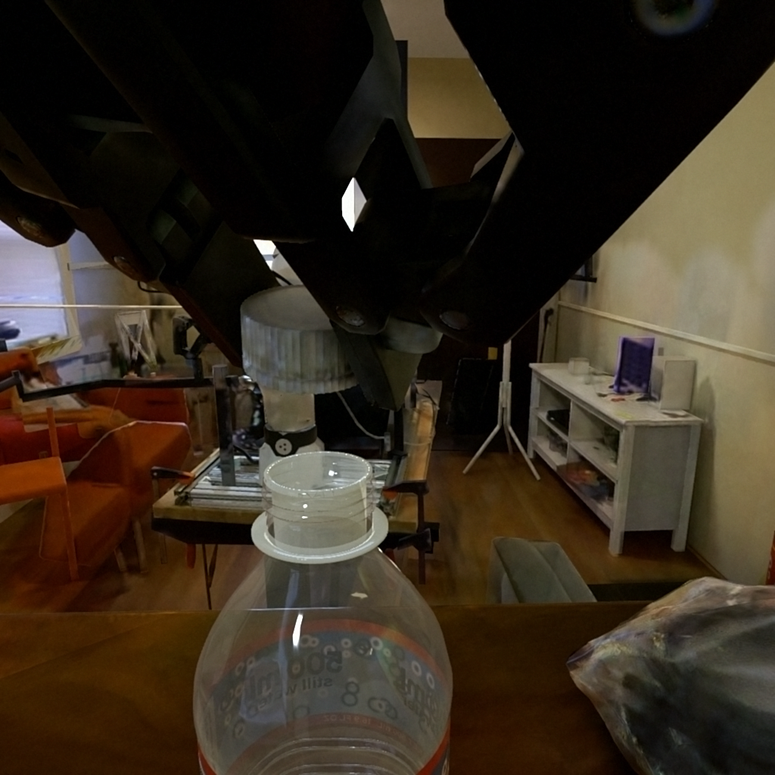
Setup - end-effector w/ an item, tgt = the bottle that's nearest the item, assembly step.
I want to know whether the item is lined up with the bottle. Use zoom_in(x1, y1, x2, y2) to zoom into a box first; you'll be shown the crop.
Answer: zoom_in(110, 210, 410, 510)
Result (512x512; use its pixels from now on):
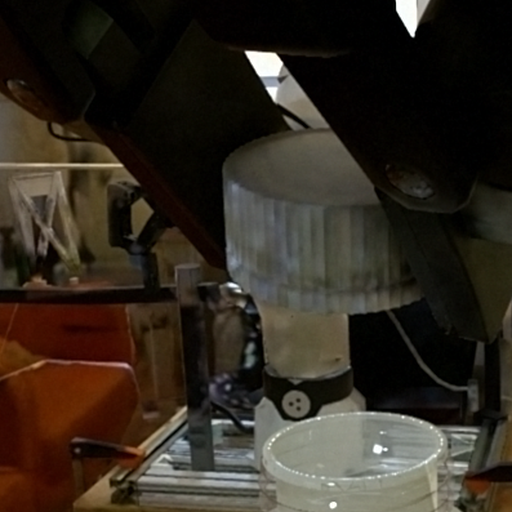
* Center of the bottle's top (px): (356, 442)
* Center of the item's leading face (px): (341, 262)
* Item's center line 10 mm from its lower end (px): (340, 194)
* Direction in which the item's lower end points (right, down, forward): [-0.05, 0.88, 0.48]
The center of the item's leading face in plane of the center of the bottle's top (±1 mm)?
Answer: No
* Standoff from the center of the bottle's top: 23.5 mm
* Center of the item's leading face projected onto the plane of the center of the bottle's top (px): (346, 424)
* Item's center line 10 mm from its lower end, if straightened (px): (339, 189)
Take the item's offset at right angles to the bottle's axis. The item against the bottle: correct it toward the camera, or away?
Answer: toward the camera
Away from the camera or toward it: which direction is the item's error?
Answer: Away from the camera.
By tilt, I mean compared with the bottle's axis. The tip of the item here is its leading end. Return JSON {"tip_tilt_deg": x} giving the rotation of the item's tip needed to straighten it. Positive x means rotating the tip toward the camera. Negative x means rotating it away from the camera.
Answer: {"tip_tilt_deg": 15}
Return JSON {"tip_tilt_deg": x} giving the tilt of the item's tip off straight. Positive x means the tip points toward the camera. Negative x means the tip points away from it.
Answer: {"tip_tilt_deg": -15}
